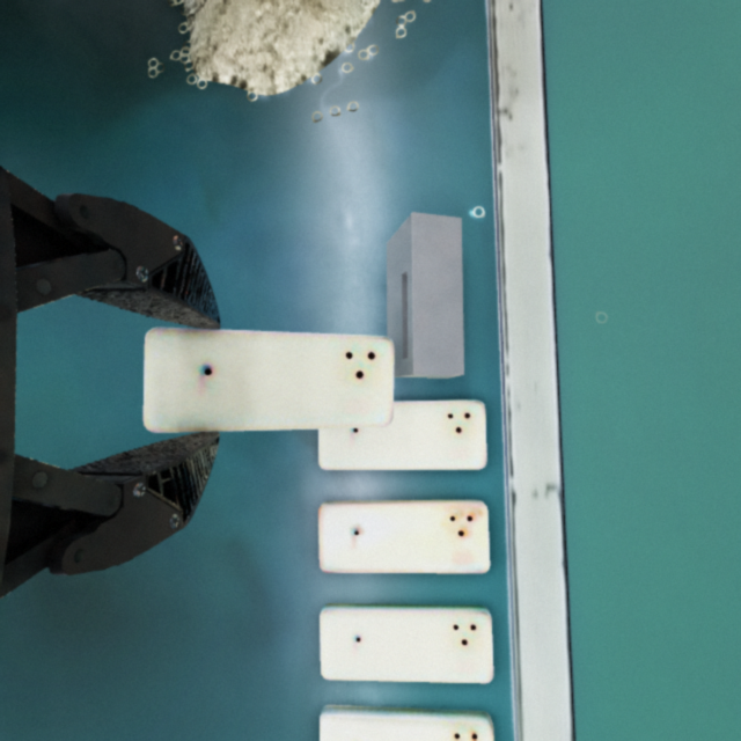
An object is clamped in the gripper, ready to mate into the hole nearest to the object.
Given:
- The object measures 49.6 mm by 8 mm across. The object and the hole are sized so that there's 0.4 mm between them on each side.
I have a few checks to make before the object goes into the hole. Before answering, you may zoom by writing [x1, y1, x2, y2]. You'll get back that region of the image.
[100, 180, 470, 550]
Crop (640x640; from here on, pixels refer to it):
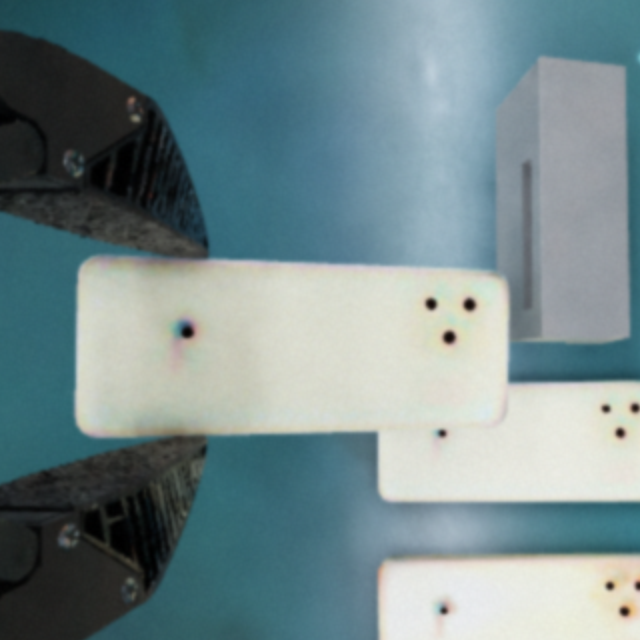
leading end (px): (506, 349)
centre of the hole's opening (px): (527, 234)
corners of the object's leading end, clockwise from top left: (503, 279), (510, 277), (509, 421), (501, 418)
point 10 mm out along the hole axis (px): (499, 233)
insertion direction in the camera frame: [0.97, 0.01, 0.26]
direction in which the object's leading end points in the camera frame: [0.97, 0.02, 0.26]
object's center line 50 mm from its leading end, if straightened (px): (347, 349)
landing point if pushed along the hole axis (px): (537, 349)
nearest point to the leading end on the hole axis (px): (497, 233)
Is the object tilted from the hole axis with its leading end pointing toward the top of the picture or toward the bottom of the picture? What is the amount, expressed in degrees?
down, 1°
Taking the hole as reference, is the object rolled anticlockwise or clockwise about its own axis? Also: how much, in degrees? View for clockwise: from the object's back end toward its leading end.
clockwise, 2°
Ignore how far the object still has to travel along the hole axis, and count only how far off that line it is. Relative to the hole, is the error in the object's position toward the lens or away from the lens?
Toward the lens
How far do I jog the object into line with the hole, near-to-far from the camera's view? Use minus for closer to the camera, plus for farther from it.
+12.3 mm
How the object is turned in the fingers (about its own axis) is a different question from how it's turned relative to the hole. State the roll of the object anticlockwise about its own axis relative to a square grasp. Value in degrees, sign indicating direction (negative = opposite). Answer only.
-1
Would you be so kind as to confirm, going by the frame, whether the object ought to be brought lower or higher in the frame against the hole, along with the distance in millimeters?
Higher, 37.6 mm
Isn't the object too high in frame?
No
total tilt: 1°
